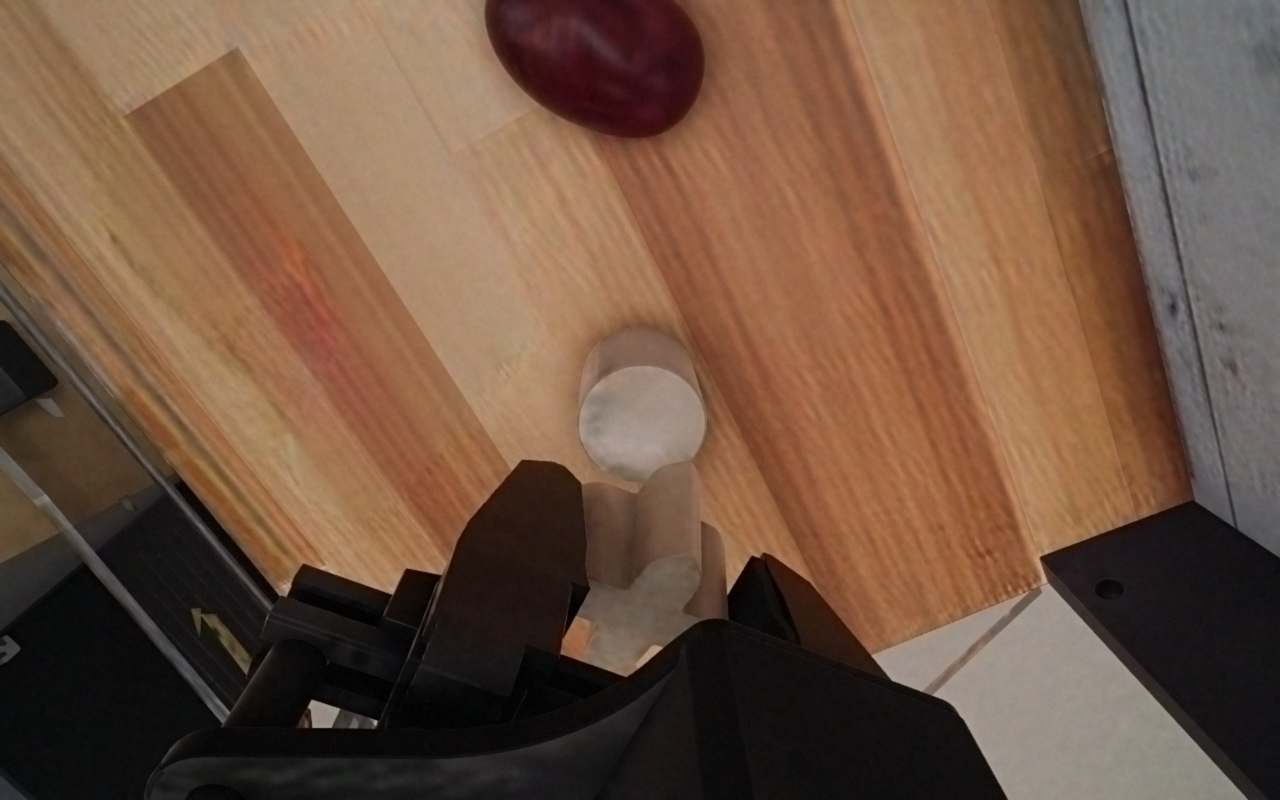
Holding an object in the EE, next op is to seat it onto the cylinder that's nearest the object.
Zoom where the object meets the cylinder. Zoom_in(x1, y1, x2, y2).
zoom_in(490, 290, 890, 690)
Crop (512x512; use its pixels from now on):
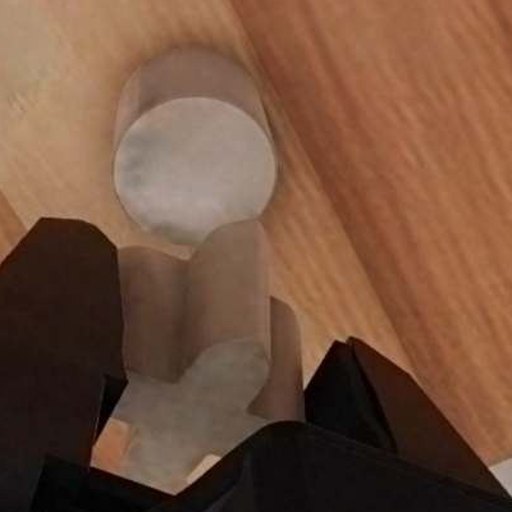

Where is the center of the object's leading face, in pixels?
[202, 294]

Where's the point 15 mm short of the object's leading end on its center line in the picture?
[196, 367]

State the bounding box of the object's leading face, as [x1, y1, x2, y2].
[96, 214, 303, 364]

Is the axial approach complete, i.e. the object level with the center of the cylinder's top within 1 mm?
no

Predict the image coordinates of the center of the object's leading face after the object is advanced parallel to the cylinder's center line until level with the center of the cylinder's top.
[197, 225]

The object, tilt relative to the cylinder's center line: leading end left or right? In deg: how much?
6° right

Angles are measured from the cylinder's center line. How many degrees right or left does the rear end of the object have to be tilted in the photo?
6° right.

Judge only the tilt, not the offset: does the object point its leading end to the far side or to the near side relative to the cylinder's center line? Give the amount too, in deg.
10° to the near side

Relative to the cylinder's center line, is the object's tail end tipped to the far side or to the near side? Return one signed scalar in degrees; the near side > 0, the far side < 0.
-10

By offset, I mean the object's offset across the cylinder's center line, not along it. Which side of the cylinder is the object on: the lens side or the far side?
the far side

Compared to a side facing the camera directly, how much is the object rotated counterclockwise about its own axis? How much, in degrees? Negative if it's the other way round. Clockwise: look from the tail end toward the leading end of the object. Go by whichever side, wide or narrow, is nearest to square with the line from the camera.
22
